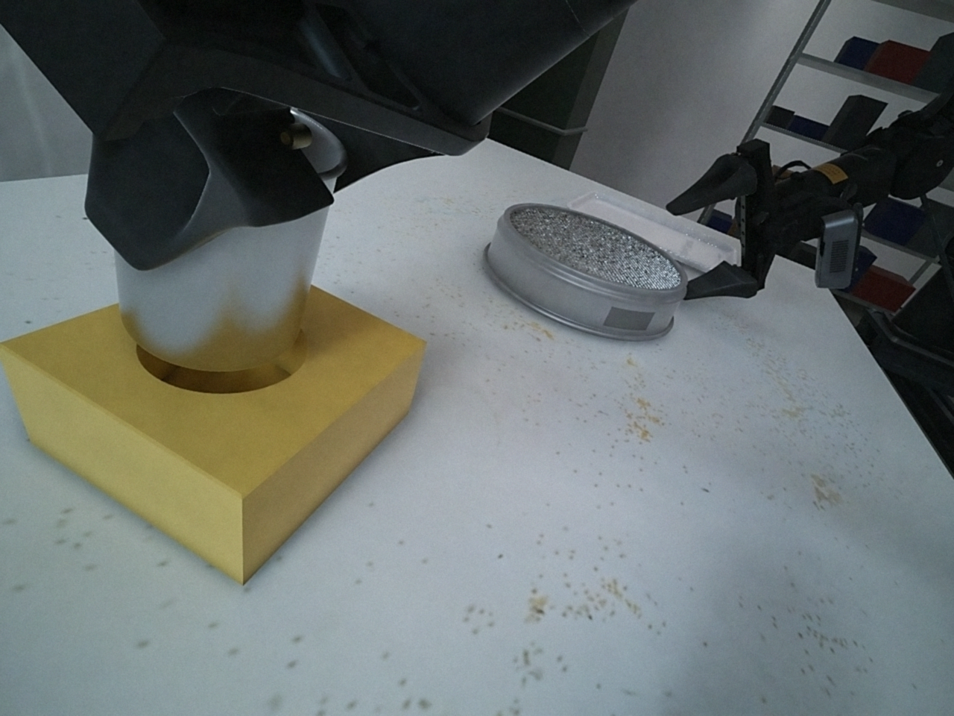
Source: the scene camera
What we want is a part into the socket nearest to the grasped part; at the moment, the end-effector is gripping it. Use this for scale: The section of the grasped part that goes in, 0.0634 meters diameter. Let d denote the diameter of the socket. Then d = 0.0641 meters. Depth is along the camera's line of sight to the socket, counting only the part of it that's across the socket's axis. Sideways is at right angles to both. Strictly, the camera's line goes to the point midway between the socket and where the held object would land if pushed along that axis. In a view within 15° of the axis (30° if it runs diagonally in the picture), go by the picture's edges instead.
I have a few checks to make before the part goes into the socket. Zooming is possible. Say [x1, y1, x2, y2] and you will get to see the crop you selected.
[40, 150, 390, 500]
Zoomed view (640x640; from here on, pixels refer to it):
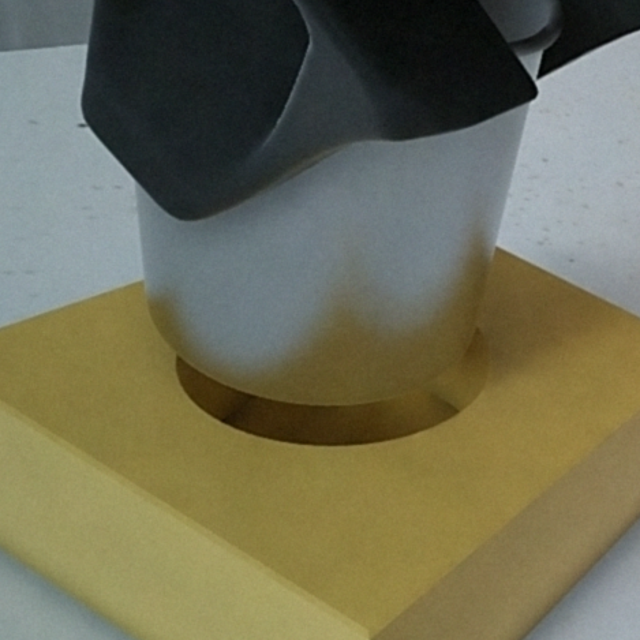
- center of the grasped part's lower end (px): (324, 312)
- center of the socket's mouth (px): (345, 353)
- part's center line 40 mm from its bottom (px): (337, 155)
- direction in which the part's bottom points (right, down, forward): [-0.38, 0.72, 0.58]
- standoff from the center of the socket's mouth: 12.1 mm
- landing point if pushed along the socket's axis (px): (326, 356)
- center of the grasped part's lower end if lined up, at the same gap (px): (344, 309)
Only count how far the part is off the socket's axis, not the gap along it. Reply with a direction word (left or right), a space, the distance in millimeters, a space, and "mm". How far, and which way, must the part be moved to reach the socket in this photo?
right 3.9 mm
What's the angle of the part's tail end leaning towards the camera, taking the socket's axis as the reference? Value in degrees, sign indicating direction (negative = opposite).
6
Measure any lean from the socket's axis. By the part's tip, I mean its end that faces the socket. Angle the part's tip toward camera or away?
toward
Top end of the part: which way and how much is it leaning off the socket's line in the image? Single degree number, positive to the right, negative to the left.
5°
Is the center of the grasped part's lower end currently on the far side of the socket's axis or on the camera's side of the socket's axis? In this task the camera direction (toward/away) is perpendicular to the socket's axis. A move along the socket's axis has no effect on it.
camera's side
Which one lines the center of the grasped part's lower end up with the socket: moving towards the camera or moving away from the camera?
away
